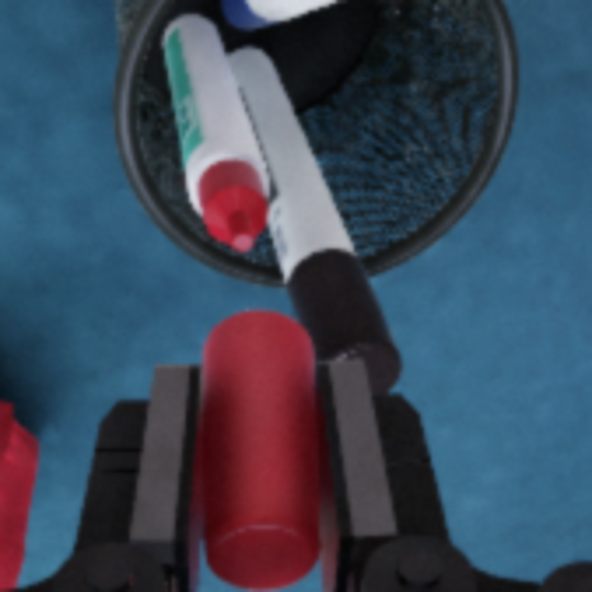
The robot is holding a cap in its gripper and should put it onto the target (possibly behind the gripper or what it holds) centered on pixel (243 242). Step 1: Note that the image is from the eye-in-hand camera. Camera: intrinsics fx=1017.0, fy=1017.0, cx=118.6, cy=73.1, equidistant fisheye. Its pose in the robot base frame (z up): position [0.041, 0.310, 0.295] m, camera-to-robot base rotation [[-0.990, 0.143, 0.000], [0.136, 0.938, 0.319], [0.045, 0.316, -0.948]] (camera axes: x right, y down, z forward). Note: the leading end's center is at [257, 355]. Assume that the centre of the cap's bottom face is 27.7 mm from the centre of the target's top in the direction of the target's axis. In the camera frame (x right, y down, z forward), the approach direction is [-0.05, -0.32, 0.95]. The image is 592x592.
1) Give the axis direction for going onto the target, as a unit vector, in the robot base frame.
[0.00, 0.00, -1.00]

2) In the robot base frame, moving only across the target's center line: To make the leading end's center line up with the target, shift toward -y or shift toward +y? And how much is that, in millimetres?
-y, 5.2 mm

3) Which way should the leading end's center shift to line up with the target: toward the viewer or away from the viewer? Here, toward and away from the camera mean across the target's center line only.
toward

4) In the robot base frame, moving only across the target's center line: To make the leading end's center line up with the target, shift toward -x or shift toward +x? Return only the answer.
-x

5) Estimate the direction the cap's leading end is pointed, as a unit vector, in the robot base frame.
[-0.15, -0.01, -0.99]

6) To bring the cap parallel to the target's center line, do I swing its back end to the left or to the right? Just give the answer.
right

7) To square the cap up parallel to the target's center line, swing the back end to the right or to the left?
right

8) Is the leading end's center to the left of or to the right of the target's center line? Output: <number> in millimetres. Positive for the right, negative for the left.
-3.4

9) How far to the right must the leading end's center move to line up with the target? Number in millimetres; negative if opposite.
3.4

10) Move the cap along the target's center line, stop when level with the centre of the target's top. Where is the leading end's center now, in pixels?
[232, 269]

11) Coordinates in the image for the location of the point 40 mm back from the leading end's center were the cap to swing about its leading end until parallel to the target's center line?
[308, 529]

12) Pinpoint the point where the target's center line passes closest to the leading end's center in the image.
[271, 325]
